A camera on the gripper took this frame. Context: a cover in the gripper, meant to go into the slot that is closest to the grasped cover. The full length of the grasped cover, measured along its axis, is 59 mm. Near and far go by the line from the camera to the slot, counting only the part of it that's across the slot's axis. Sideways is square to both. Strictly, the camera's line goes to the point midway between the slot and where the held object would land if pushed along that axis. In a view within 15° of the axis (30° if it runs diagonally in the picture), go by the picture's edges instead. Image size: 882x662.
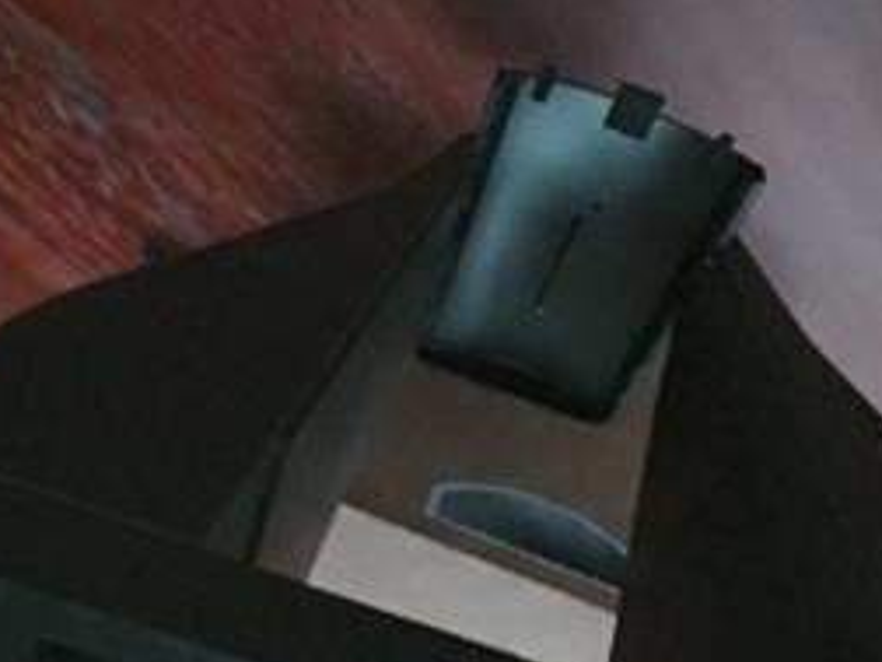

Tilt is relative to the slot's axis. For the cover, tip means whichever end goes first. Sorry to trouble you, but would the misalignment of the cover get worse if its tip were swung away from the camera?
No

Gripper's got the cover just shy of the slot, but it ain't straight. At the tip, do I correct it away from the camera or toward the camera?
Away

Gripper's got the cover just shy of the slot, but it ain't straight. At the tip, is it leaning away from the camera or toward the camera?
Toward

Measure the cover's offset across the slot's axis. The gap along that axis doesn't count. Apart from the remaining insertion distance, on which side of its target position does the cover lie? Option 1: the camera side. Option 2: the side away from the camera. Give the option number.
2

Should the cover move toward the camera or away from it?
toward

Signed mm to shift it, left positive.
-19.0 mm

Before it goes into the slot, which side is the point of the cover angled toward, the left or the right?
It's angled toward the right.

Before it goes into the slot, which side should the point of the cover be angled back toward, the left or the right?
It should be angled back toward the left.
